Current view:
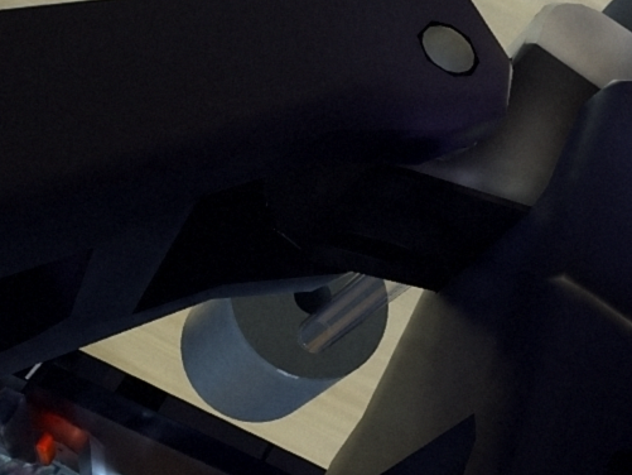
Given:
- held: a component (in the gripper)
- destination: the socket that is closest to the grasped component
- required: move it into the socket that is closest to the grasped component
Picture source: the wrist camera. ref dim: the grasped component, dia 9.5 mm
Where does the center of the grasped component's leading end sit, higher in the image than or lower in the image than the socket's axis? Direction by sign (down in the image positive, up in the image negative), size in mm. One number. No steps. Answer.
11.8
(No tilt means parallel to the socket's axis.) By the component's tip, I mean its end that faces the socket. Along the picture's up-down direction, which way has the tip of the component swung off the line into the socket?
Upward
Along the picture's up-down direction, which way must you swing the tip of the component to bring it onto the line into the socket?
Downward
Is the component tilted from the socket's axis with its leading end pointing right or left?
Right
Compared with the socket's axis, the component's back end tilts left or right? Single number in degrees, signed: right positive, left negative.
-4.2
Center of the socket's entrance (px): x=312, y=295
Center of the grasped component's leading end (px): x=314, y=335
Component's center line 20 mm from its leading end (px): x=338, y=315
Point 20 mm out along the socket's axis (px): x=342, y=268
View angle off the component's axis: 21.5°
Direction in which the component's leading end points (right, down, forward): [-0.44, 0.42, 0.79]
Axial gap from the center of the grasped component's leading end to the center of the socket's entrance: 2.4 mm
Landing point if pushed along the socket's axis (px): x=311, y=337
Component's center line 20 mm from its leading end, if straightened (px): x=345, y=310
